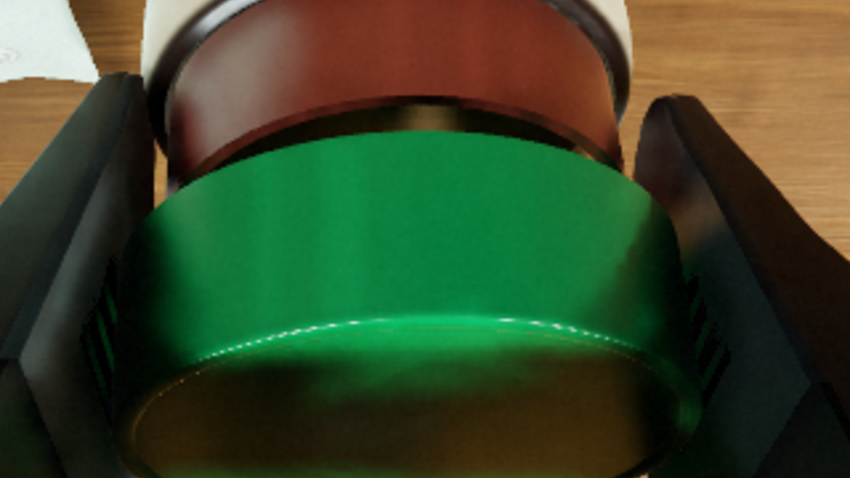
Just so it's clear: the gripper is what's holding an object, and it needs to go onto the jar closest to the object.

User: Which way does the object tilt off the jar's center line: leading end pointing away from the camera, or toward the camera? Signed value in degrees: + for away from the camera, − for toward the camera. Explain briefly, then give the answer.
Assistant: If it were straight, the object would be seen about 61° from end-on
It's seen about 63° from end-on
Its tail end leans 63 - 61 = 2° away from the camera, so its leading end points toward the camera
Answer: -2
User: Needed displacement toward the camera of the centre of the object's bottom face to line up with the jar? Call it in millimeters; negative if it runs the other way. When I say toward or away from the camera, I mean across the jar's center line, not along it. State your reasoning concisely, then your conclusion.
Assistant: Leading end at [399, 286], jar at [399, 240]
Gap along the axis ≈ 8.0 mm
Pushed straight on, it lands at [395, 230]
Its miss has a component of 10.0 px toward the camera
Scale that way ≈ 4.13 px/mm
Offset = 10.0 / 4.13 = 2.4 mm
Answer: -2.4
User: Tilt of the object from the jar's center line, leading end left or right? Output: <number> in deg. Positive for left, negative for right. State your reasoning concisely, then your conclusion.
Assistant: Leading end at [399, 286]
20 mm back along its center line: [408, 442]
If it were straight, that would be at [411, 440]
The difference has a component of 2.9 px left
At about 8.82 px/mm, that's 2.9 / 8.82 = 0.3 mm
Its tail end leans asin(0.3 / 20) = 1° that way, so its leading end points right
Answer: -1
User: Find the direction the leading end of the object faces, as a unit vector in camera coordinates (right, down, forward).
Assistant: [-0.05, -0.86, 0.51]
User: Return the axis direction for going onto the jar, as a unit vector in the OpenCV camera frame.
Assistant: [-0.06, -0.84, 0.54]
